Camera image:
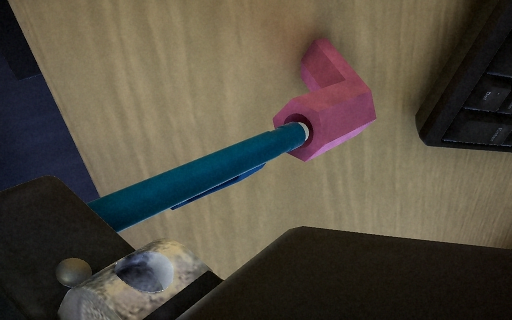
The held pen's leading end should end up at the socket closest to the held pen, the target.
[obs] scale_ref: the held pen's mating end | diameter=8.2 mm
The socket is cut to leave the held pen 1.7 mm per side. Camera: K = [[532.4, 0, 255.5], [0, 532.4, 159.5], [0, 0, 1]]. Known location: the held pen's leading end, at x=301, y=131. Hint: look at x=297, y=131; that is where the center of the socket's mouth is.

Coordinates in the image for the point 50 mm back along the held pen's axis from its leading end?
x=193, y=178
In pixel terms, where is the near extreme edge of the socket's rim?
x=311, y=125
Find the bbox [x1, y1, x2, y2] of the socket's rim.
[282, 113, 313, 148]
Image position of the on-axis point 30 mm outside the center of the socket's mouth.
x=240, y=155
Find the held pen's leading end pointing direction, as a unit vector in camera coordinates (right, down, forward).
[0.59, -0.27, 0.76]
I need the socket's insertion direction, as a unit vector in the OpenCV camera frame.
[0.59, -0.27, 0.76]
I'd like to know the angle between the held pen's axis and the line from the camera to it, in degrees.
35.1°
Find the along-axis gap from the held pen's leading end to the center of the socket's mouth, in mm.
2.1 mm
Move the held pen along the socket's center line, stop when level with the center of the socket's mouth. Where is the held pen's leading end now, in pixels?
x=304, y=130
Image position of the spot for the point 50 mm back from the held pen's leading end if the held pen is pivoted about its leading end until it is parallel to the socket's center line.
x=193, y=178
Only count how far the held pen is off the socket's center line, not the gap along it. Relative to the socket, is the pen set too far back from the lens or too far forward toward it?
Too far forward toward the lens, 2.6 mm.
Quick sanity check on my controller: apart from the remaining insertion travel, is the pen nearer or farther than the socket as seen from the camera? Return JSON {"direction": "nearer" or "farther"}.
{"direction": "nearer"}
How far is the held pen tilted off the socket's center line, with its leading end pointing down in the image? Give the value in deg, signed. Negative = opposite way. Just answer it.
+0.2
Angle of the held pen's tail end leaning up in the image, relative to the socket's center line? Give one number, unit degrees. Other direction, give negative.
+0.2
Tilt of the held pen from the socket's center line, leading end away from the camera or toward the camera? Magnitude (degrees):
0.0°
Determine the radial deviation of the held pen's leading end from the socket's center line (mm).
2.7 mm
